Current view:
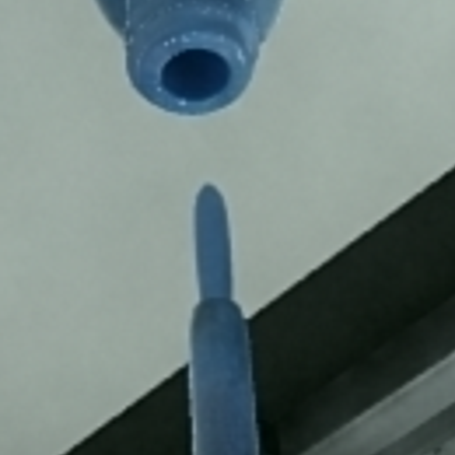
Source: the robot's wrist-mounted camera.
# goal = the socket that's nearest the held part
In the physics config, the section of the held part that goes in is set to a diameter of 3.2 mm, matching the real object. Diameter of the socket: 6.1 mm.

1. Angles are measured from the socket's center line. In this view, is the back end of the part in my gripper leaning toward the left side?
Yes
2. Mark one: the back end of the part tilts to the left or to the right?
left
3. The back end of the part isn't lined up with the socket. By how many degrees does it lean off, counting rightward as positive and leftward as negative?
-2°
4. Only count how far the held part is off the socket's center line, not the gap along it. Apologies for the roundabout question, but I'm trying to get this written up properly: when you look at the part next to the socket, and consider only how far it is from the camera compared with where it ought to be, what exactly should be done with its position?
Move it closer to the camera
